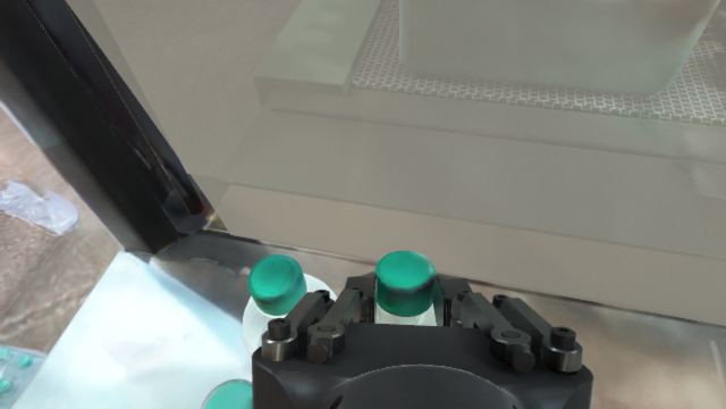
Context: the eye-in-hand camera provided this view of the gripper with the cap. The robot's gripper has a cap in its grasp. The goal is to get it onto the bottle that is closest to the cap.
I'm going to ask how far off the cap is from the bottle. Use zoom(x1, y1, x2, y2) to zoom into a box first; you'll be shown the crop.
zoom(340, 230, 460, 350)
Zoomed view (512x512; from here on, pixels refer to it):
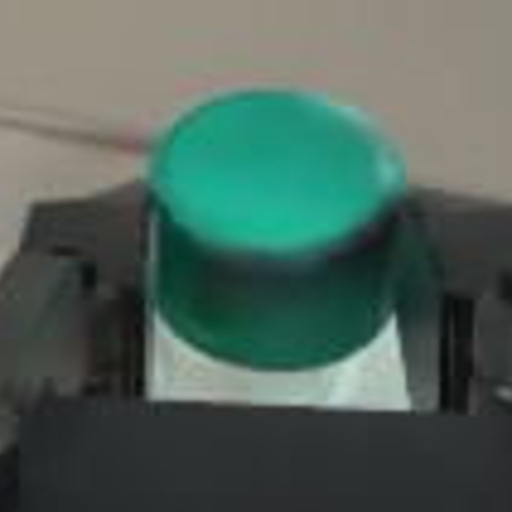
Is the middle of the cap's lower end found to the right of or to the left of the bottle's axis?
Right
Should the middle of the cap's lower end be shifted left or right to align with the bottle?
Left
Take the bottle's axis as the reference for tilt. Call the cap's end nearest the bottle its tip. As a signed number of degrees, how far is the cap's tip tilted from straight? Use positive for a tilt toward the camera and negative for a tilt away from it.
+15°
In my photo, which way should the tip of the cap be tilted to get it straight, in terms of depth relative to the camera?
Away from the camera
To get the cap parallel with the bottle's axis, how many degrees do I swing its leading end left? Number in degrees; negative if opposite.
-1
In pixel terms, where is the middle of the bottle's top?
(240, 279)
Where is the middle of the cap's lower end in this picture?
(271, 274)
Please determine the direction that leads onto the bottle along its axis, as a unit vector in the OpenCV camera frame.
[0.05, 0.63, 0.77]
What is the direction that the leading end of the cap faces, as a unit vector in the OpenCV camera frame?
[0.01, 0.81, 0.58]
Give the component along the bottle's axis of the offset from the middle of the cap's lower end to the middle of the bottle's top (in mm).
6.1
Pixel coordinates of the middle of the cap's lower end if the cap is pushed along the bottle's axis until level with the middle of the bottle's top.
(270, 298)
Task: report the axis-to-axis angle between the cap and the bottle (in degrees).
15
